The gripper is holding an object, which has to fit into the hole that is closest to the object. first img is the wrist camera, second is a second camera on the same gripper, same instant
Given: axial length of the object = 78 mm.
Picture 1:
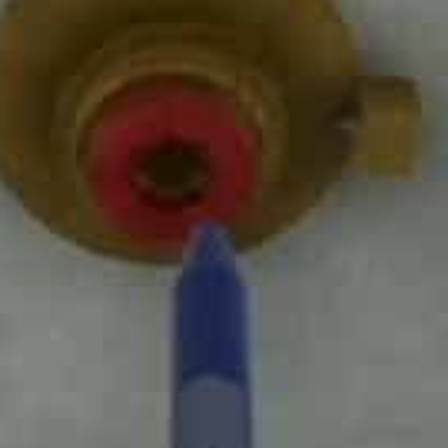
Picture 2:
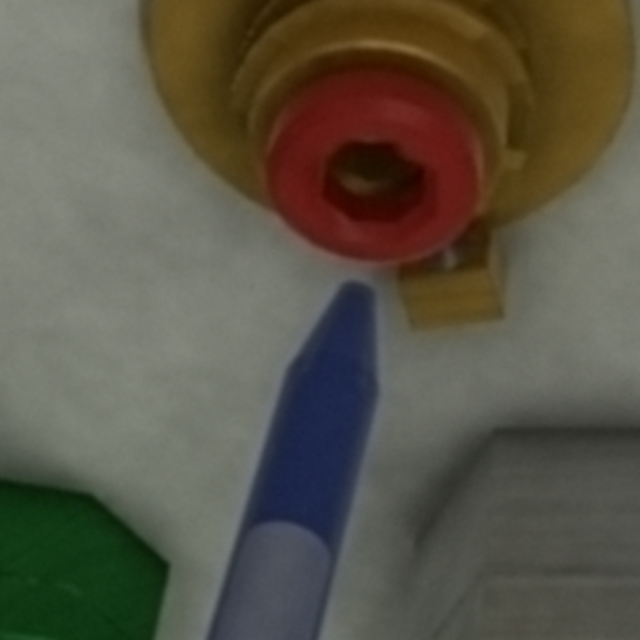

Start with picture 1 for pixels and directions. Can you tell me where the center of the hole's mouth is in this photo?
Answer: (171, 180)
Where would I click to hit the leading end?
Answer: (208, 233)
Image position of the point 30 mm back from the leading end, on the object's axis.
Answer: (211, 417)
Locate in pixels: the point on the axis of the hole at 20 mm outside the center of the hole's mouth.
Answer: (174, 276)
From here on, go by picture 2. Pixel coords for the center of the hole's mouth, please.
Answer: (370, 191)
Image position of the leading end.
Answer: (357, 294)
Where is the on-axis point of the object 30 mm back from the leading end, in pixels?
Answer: (280, 575)
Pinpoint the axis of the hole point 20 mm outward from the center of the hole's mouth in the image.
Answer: (347, 356)
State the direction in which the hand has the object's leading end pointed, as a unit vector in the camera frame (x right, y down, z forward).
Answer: [0.22, -0.60, 0.77]
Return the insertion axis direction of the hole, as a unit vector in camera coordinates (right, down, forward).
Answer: [0.14, -0.60, 0.79]
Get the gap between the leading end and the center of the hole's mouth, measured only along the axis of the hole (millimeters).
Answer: 8.3 mm
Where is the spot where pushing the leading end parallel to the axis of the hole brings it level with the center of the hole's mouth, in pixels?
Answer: (366, 229)
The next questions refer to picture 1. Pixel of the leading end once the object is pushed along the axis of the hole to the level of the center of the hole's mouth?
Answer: (205, 195)
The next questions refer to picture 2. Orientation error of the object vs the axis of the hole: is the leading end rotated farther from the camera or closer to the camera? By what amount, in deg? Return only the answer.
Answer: closer, 1°
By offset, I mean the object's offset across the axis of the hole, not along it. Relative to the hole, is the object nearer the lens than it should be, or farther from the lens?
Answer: Farther
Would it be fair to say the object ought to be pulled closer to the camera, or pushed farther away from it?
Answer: pulled
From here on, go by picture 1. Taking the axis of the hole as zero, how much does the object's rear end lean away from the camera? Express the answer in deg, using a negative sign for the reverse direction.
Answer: 5
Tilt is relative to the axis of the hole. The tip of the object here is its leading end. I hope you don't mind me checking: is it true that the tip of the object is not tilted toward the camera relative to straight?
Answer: No
